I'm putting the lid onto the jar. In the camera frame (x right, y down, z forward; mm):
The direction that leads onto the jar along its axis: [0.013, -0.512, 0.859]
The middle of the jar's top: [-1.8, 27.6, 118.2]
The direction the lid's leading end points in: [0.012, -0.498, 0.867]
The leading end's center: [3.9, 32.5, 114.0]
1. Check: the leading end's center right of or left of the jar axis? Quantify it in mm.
Right, 6 mm
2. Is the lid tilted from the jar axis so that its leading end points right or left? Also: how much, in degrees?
Left, 0.1°
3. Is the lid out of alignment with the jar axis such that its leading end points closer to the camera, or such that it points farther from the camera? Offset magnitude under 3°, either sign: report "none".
none
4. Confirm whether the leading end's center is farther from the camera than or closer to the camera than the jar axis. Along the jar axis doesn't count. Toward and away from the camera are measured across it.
Farther
